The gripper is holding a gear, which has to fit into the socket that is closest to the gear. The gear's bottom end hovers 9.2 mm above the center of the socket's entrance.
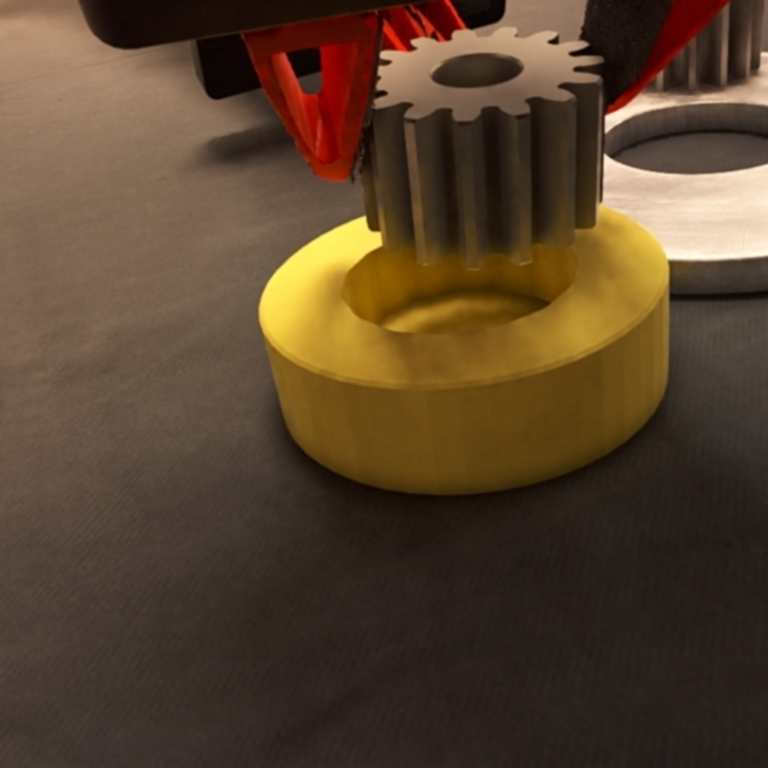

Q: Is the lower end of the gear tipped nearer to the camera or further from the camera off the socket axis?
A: Further

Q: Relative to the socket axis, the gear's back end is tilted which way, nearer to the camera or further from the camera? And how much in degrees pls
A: Nearer, 4°

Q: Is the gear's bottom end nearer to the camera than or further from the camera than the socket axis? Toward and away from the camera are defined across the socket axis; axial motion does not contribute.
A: Further

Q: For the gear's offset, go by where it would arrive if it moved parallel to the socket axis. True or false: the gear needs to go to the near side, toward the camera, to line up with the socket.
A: True

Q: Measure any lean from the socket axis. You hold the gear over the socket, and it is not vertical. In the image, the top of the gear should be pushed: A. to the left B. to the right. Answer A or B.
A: A
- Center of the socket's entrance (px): [457, 272]
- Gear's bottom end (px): [482, 209]
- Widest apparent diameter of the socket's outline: 239 px
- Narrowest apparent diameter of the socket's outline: 108 px
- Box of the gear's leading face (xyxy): [367, 158, 601, 271]
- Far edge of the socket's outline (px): [453, 223]
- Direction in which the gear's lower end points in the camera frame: [0.10, 0.79, 0.61]
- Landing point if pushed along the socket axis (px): [487, 255]
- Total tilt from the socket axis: 5°
